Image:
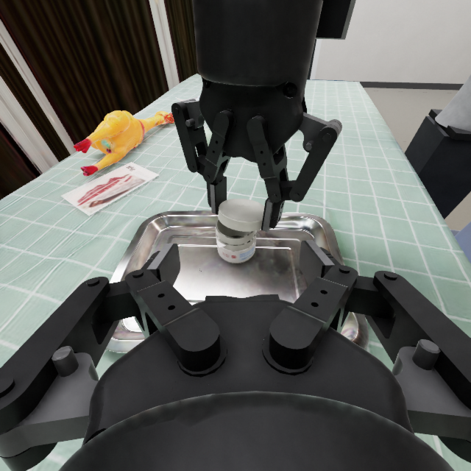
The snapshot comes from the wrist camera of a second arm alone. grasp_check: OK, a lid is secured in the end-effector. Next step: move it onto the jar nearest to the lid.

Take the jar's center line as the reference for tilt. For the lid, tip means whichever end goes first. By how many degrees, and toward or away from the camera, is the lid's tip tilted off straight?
13 degrees, toward the camera.

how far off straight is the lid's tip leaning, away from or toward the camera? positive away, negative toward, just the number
-13°

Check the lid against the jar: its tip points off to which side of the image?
Left

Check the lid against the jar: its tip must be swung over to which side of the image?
Right

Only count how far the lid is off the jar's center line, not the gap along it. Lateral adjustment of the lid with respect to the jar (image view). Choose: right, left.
Left

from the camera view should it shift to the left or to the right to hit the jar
to the left
